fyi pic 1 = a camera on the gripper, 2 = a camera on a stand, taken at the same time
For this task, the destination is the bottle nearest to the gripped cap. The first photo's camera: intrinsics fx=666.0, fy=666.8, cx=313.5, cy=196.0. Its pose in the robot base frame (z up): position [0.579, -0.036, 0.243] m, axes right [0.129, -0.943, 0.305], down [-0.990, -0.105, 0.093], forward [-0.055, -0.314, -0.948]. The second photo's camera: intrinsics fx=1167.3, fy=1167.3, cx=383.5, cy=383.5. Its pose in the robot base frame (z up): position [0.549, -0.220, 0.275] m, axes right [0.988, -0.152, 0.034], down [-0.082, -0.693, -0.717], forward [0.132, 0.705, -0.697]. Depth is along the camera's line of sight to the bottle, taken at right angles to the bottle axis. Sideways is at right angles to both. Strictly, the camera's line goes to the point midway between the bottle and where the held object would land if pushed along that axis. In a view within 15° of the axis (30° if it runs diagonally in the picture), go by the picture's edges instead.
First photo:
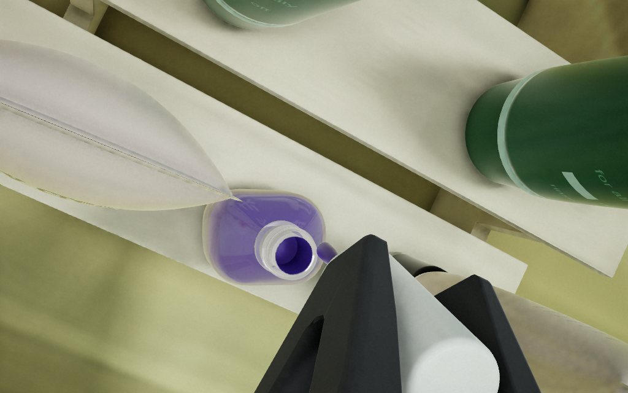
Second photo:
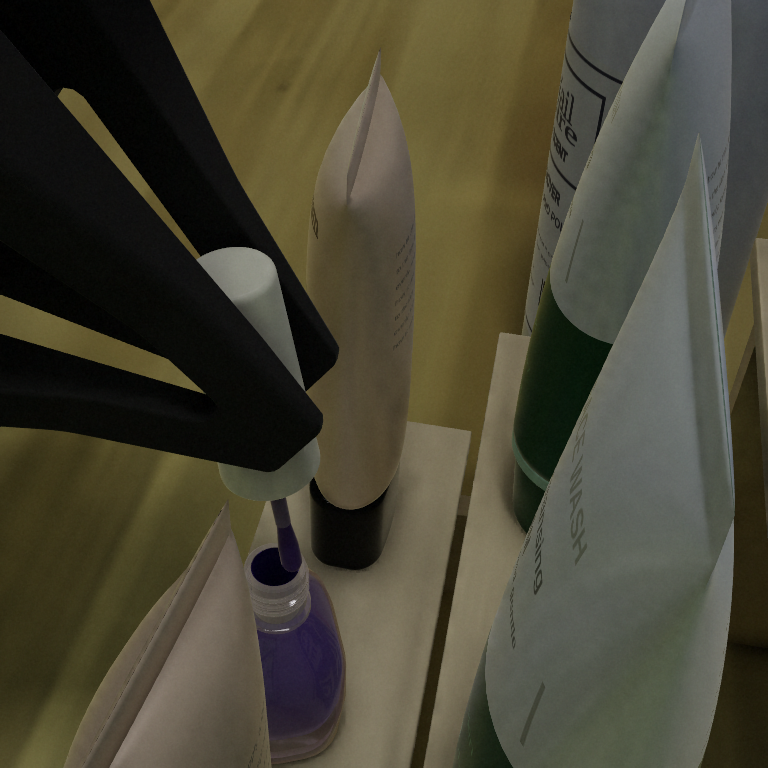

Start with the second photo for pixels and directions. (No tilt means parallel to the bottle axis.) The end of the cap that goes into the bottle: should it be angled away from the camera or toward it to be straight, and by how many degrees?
Away from the camera, 2°

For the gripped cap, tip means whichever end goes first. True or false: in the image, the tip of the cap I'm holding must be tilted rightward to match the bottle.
False

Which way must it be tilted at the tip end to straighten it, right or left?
left

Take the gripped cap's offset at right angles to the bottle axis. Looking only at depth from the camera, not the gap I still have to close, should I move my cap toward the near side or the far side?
Toward the far side.

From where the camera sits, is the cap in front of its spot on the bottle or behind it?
in front

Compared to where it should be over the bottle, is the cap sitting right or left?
right
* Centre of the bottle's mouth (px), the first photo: (294, 255)
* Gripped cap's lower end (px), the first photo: (323, 248)
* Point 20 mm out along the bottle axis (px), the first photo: (320, 272)
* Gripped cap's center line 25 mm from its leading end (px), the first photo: (356, 283)
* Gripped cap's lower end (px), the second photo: (292, 566)
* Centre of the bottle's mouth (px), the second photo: (275, 566)
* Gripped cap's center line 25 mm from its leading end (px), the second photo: (272, 474)
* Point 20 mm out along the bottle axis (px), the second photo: (271, 498)
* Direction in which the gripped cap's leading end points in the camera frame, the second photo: [0.09, 0.73, 0.67]
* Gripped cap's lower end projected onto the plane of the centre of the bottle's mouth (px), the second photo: (293, 585)
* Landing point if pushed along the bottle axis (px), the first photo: (315, 244)
